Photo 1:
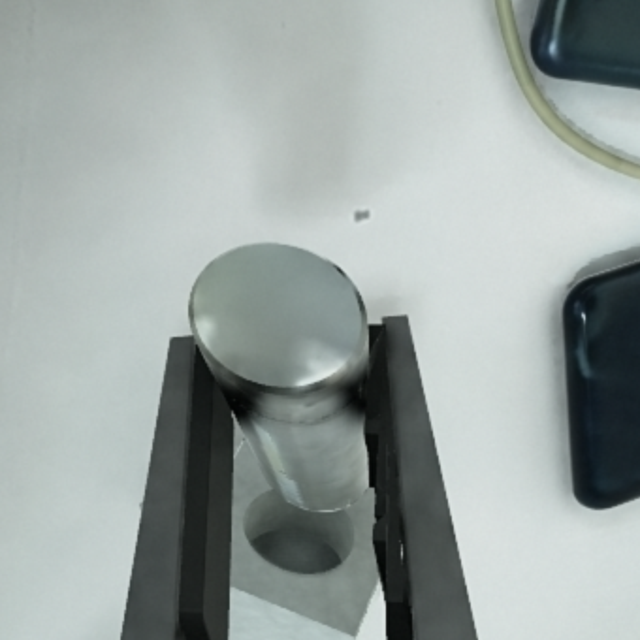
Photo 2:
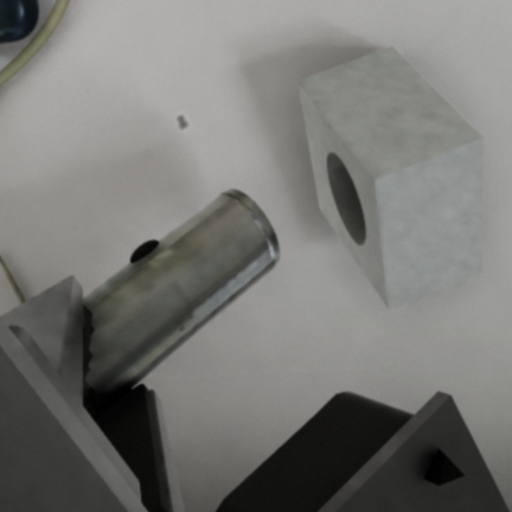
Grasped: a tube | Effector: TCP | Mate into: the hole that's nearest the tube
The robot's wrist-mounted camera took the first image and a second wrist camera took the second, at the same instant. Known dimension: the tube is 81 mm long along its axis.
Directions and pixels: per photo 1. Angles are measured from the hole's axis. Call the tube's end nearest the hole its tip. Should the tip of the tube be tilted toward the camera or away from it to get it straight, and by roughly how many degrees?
Toward the camera, 22°

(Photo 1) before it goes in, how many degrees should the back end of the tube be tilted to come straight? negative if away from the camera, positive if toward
-22°

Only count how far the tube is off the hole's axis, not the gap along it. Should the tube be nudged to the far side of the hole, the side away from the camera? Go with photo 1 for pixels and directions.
No

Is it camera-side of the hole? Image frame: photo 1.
No.

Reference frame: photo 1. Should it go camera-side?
Yes.

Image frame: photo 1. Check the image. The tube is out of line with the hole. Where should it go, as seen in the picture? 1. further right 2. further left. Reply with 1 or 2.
2

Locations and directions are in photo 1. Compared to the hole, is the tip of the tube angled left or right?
Right.

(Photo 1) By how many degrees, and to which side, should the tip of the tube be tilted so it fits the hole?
5° to the left
